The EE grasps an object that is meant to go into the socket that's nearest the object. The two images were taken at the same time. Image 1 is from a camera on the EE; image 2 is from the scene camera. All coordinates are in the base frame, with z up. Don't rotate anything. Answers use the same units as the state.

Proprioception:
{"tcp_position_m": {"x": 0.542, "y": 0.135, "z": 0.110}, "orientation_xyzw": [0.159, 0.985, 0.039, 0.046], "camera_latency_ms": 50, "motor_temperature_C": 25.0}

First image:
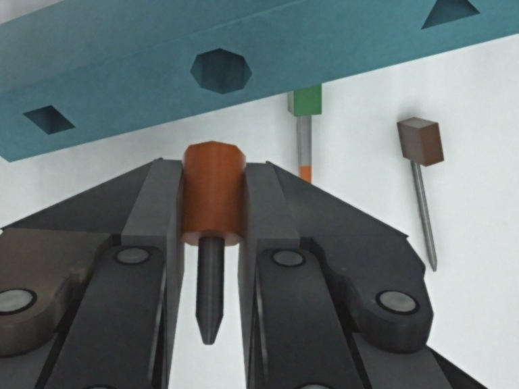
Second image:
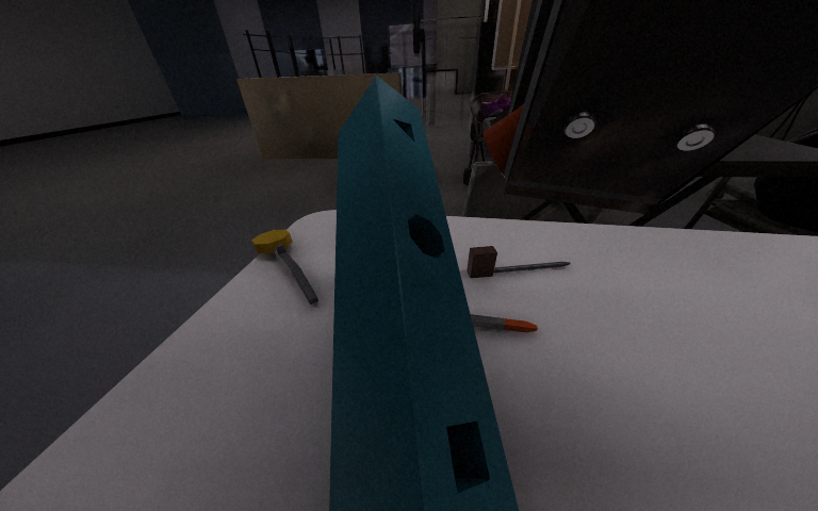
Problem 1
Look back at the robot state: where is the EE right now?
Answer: {"x": 0.542, "y": 0.135, "z": 0.110}
